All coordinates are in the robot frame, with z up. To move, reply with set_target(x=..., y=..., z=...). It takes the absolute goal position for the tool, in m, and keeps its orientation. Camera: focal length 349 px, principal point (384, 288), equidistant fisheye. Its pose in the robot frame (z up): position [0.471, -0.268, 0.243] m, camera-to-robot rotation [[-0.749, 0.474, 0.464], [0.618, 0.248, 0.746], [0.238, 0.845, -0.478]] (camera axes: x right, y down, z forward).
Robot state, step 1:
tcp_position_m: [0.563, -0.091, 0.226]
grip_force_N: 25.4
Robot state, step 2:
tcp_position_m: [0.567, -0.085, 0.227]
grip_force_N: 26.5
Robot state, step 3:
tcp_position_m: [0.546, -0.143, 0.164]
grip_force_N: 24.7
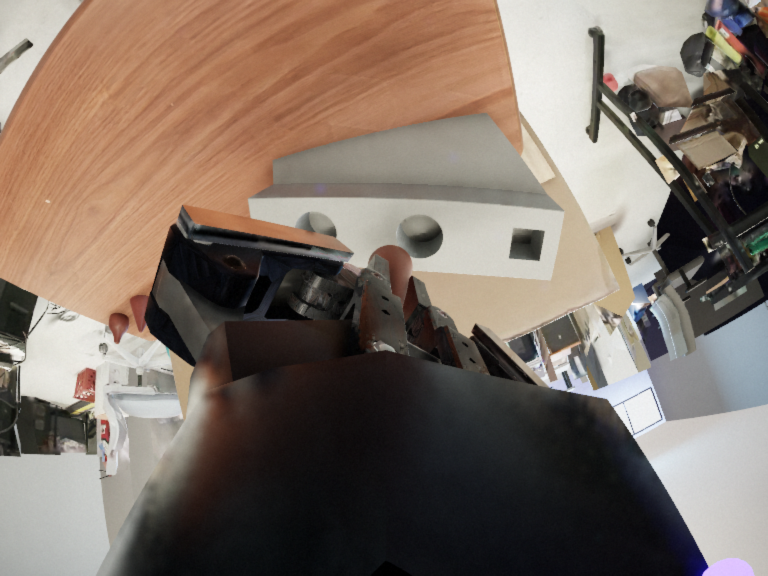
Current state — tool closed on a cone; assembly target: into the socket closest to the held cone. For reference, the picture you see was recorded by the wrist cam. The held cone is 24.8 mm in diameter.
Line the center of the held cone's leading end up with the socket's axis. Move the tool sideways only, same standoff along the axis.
set_target(x=0.532, y=-0.139, z=0.166)
